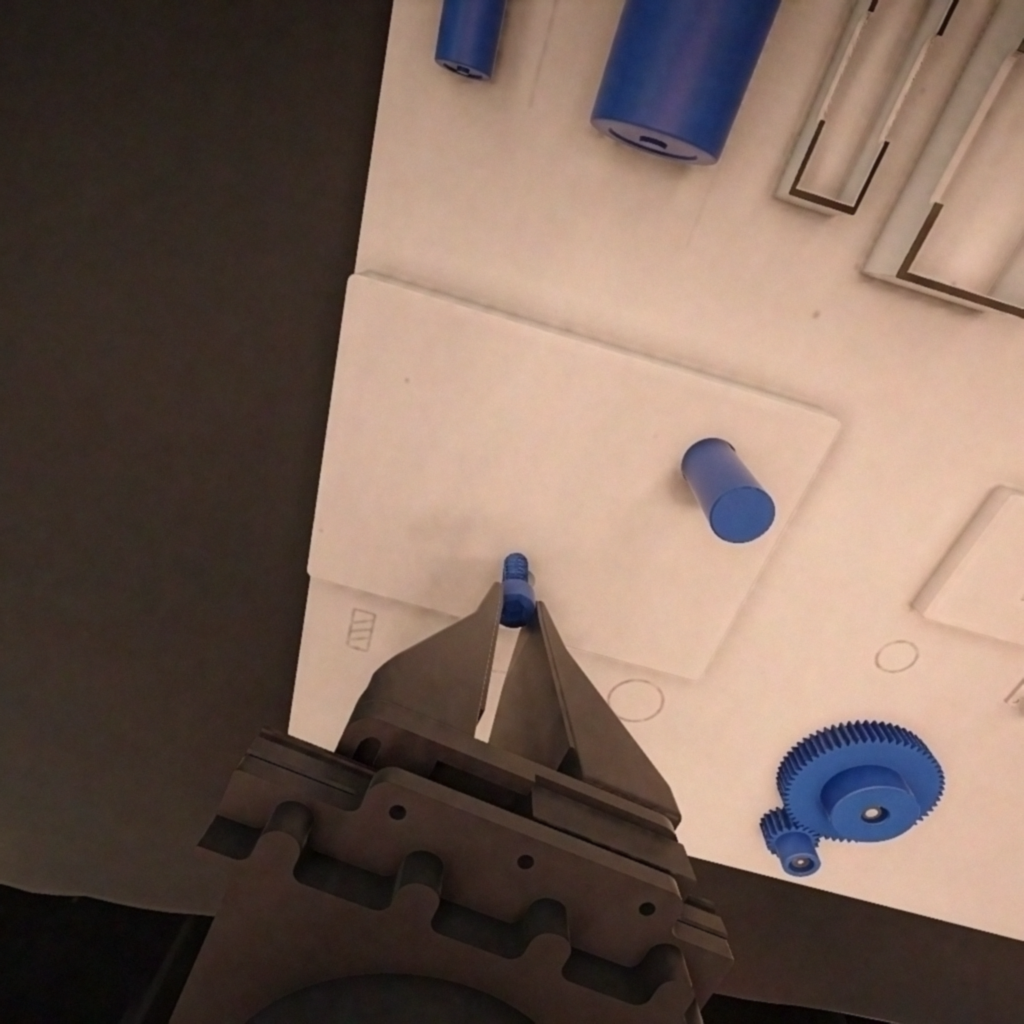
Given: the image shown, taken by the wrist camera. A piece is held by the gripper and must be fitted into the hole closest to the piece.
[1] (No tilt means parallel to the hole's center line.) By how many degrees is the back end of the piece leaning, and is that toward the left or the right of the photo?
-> 2°, toward the right.
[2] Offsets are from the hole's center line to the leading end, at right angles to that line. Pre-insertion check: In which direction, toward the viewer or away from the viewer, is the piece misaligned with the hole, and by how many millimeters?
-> Toward the viewer, 8.0 mm
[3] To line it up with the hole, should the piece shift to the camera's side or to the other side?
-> the other side
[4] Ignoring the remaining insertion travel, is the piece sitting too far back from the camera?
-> No.
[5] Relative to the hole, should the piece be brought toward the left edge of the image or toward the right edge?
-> It should be brought toward the right edge.
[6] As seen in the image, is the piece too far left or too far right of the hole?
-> Too far left
